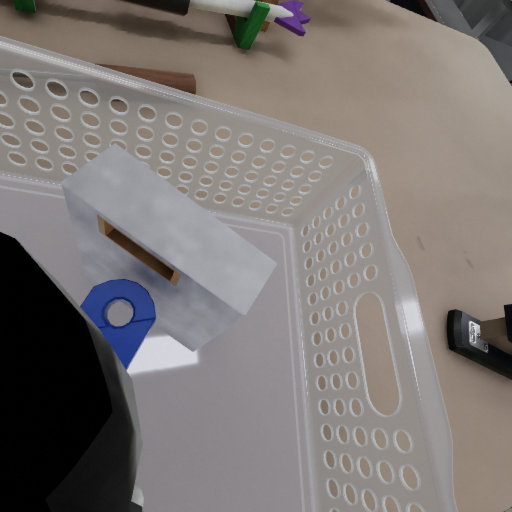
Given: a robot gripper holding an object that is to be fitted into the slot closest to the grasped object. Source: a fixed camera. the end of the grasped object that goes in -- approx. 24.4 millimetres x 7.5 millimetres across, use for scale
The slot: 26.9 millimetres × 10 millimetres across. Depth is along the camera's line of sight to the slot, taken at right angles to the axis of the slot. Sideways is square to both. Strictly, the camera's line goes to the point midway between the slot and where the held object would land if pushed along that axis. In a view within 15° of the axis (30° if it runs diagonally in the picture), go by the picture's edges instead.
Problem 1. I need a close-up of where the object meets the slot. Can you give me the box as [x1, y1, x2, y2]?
[40, 200, 220, 380]
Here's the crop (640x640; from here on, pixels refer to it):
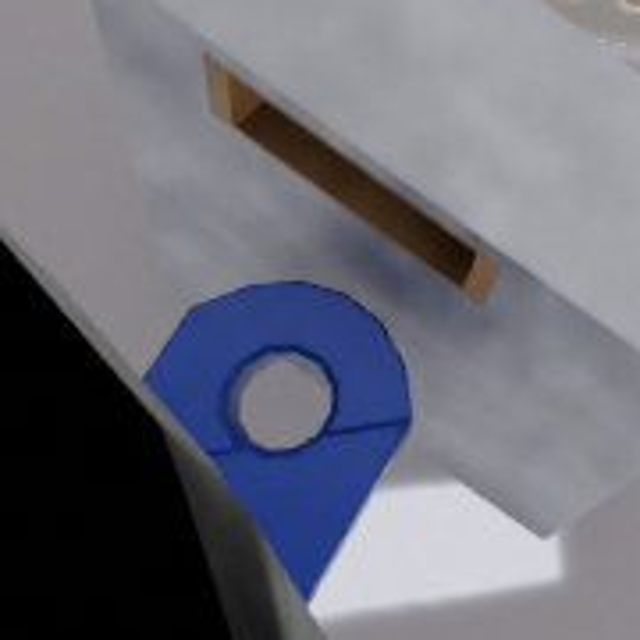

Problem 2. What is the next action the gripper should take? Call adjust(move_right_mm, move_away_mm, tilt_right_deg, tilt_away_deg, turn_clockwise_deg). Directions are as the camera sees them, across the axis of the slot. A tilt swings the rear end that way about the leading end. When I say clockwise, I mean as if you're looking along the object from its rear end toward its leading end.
adjust(-7.7, -16.5, -8, -11, 1)

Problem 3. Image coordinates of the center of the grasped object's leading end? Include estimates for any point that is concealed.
(353, 301)

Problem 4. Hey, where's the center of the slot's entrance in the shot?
(350, 186)

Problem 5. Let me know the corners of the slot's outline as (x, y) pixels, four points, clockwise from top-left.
(227, 73), (477, 252), (462, 289), (231, 124)

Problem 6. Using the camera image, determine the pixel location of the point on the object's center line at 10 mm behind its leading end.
(296, 385)

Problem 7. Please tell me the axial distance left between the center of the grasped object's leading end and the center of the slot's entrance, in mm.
3.4 mm

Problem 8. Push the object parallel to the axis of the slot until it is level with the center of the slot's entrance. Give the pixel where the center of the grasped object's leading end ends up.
(375, 277)

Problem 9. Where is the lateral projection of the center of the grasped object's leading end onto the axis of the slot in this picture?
(325, 212)

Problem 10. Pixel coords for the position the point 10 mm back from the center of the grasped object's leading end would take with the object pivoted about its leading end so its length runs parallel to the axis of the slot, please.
(286, 376)
